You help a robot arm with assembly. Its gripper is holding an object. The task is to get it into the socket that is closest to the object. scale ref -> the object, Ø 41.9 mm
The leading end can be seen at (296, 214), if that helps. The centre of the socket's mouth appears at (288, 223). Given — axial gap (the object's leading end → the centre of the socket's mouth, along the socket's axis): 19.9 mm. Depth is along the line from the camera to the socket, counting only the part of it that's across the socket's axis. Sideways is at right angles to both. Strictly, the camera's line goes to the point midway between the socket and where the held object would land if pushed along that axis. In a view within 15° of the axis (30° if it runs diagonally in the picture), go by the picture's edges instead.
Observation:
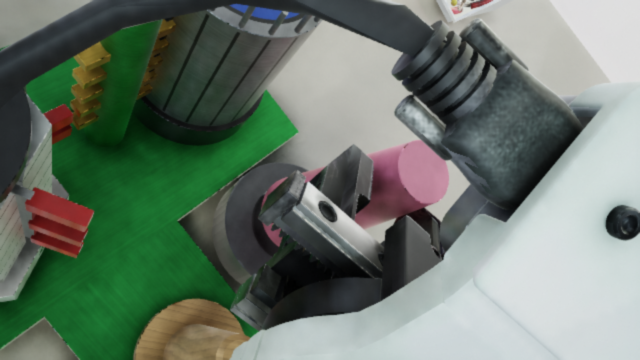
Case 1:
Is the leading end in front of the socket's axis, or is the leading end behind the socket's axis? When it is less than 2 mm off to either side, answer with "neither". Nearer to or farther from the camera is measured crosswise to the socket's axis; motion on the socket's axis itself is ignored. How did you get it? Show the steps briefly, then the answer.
Leading end at (296, 214), socket at (288, 223)
Gap along the axis ≈ 19.9 mm
Pushed straight in, it lands at (282, 222)
Its miss has a component of 5.0 px toward the viewer
Scale that way ≈ 1.54 px/mm
Offset = 5.0 / 1.54 = 3.2 mm
Final answer: In front
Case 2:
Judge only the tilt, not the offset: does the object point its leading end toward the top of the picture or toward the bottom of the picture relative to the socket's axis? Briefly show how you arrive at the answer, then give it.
Leading end at (296, 214)
50 mm back along its center line: (345, 198)
If it were straight, that would be at (342, 188)
The difference has a component of 9.5 px toward the bottom of the picture
At about 2.18 px/mm, that's 9.5 / 2.18 = 4.4 mm
Its tail end leans asin(4.4 / 50) = 5° that way, so its leading end points toward the top of the picture
Final answer: Up
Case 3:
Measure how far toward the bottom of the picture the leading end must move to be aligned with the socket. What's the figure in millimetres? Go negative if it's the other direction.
2.2
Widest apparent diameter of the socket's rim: 77 px
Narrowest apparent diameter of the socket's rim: 68 px
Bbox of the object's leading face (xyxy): [261, 176, 329, 252]
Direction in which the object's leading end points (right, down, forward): [-0.49, 0.21, 0.85]
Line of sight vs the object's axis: 28°
